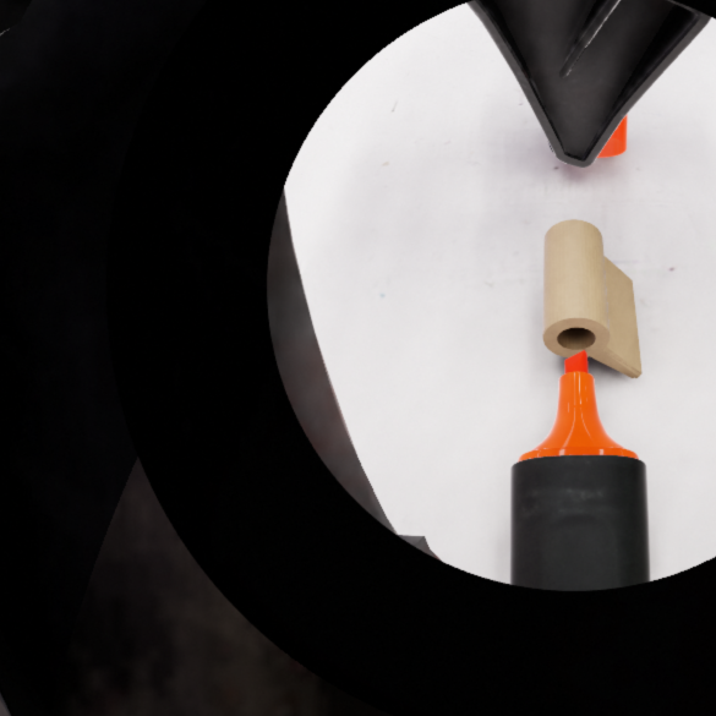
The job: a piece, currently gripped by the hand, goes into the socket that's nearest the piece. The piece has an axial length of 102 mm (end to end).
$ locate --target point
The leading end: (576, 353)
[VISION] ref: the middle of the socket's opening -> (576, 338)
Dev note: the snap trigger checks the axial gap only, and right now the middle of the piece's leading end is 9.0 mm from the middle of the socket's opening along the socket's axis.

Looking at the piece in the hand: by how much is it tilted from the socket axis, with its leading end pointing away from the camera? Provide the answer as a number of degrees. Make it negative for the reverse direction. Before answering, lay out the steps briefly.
Leading end at (576, 353)
50 mm back along its center line: (581, 577)
If it were straight, that would be at (580, 571)
The difference has a component of 6.5 px farther from the camera
At about 1.34 px/mm, that's 6.5 / 1.34 = 4.9 mm
Its back end leans asin(4.9 / 50) = 6° that way, so its leading end points closer to the camera
Final answer: -6

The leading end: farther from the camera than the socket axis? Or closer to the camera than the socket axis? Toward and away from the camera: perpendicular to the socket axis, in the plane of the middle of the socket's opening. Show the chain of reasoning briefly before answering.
Leading end at (576, 353), socket at (576, 338)
Gap along the axis ≈ 9.0 mm
Pushed straight in, it lands at (576, 322)
Its miss has a component of 16.6 px closer to the camera
Scale that way ≈ 2.6 px/mm
Offset = 16.6 / 2.6 = 6.4 mm
Final answer: closer

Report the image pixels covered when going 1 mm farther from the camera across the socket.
2.5

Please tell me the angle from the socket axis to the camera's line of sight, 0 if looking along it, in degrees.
52

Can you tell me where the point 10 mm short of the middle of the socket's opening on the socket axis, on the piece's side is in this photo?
(577, 372)

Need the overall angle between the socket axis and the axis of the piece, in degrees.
6
